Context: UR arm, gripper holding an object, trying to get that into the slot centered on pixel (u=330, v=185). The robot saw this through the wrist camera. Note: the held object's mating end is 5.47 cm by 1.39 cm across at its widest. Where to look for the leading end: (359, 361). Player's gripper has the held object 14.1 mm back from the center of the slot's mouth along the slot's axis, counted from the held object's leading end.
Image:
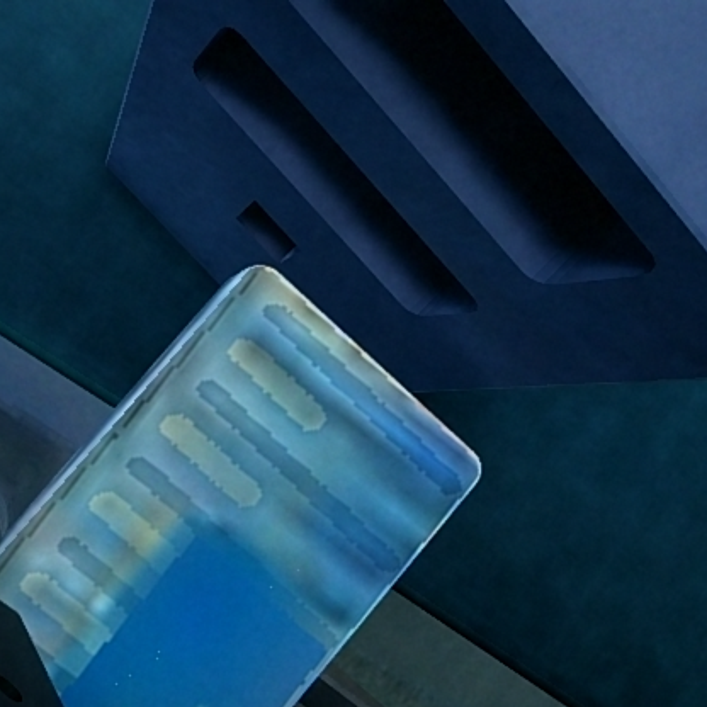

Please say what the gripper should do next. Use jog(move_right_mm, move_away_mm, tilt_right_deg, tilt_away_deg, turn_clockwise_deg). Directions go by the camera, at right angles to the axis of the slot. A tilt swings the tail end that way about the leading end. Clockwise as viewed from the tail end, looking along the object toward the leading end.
jog(-24.0, -9.8, -3, 3, 6)
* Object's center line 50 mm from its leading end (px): (174, 577)
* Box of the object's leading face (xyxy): [246, 261, 479, 456]
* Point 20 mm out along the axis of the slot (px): (245, 274)
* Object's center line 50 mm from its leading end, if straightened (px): (162, 566)
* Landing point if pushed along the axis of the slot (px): (415, 302)
